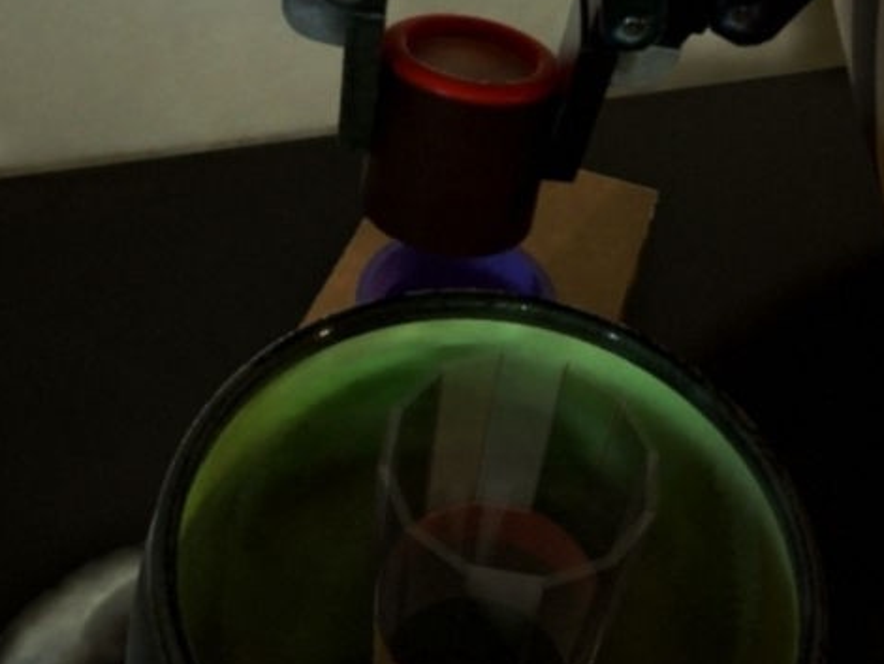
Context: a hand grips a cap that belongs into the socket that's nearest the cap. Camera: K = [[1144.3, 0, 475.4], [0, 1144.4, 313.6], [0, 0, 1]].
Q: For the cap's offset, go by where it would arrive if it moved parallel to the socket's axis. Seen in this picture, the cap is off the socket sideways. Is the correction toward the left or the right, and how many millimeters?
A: Toward the right, 5 mm

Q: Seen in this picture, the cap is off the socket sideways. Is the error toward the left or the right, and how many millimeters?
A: Toward the left, 5 mm

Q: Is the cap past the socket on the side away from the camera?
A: No

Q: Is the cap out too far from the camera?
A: No

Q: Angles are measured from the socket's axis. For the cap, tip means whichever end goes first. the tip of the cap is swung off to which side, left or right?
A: left

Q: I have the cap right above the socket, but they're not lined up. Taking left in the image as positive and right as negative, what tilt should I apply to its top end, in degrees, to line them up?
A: 4°

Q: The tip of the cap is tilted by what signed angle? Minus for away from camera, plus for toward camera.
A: +10°

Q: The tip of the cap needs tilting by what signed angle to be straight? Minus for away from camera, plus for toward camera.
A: -10°

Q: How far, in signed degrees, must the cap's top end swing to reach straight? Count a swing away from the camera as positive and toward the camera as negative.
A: -10°
